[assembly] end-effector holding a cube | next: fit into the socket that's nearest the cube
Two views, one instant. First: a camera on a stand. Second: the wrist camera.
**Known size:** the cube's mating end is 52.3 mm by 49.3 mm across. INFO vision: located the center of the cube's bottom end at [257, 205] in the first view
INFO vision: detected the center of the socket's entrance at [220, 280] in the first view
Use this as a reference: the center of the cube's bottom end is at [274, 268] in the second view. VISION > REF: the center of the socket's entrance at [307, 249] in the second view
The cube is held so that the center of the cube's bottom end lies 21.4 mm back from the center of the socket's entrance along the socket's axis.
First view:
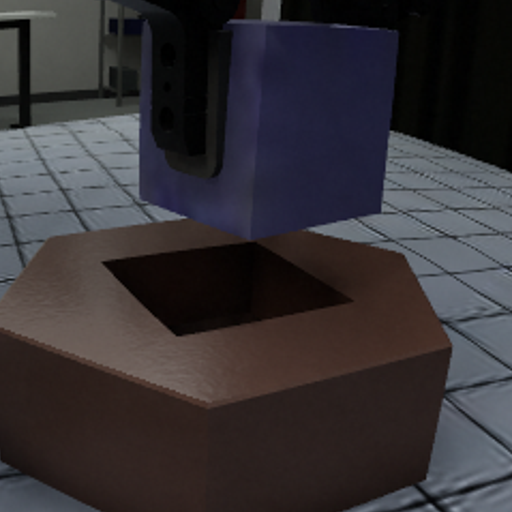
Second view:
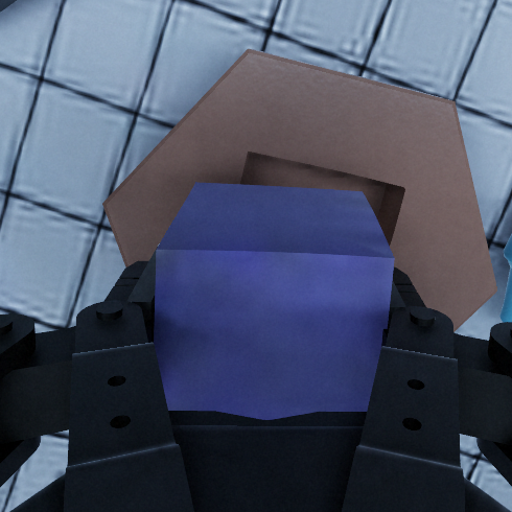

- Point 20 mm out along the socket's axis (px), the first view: [223, 214]
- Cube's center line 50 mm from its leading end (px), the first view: [263, 30]
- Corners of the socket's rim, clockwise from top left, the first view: [98, 262], [253, 239], [356, 302], [176, 337]
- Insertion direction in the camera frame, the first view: [-0.06, 0.88, 0.46]
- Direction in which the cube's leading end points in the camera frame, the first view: [-0.04, 0.90, 0.44]
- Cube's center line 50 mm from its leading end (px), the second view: [276, 365]
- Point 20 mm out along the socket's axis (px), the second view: [311, 272]
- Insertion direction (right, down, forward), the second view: [-0.06, -0.19, 0.98]
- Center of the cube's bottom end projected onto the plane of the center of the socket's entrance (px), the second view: [274, 243]
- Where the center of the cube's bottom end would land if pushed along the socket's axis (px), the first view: [253, 274]

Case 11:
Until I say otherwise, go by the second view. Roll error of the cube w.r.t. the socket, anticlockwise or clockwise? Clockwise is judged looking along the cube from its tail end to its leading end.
Anticlockwise

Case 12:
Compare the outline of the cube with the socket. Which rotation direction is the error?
Counterclockwise

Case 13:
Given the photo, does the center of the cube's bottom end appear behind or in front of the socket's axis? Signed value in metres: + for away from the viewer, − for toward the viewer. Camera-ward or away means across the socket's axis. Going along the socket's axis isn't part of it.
-0.0032

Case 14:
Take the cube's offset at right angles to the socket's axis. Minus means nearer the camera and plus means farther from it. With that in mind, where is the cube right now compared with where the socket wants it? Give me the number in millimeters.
-3.2 mm

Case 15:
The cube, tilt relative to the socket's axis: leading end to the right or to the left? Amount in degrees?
0°

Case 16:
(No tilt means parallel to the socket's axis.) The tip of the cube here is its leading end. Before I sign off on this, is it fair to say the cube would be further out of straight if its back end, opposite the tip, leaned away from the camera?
Yes

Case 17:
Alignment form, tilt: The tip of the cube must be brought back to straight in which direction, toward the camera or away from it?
The tip must be brought back 2° away from the camera.

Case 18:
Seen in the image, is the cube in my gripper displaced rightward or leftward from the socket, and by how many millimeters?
Leftward, 11.0 mm

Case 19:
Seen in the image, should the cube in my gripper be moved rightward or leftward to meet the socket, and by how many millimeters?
Rightward, 11.0 mm
